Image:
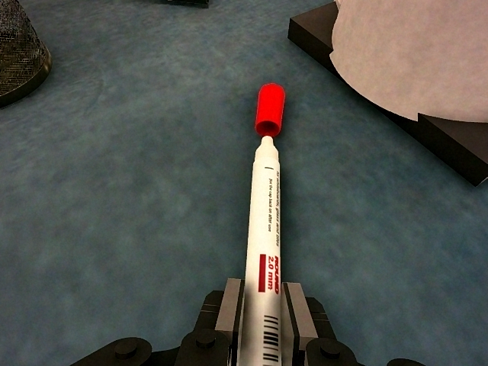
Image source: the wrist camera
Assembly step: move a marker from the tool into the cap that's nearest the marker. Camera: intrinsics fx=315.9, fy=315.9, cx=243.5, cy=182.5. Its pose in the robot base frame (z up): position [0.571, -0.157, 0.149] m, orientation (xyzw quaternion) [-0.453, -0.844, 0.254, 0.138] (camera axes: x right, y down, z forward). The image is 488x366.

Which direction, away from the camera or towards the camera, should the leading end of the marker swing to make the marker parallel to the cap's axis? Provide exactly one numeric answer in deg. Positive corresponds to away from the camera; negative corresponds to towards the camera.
-5.2

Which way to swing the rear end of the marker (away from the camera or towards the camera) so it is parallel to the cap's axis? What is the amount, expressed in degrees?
5.2° away

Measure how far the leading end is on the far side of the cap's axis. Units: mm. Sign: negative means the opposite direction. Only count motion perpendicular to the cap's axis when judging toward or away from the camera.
-0.2

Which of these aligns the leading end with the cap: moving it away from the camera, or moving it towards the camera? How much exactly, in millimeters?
0.2 mm away

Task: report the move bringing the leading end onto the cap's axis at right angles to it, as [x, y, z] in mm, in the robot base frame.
[0.1, -0.2, -0.2]

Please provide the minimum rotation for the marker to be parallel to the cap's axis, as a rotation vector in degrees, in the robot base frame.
[-2, 5, -4]

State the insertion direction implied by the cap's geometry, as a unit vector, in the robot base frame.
[-0.90, -0.44, 0.00]
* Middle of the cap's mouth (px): (267, 128)
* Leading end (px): (267, 133)
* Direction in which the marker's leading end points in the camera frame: [0.07, -0.78, 0.62]
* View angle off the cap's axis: 46.6°
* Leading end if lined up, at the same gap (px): (267, 133)
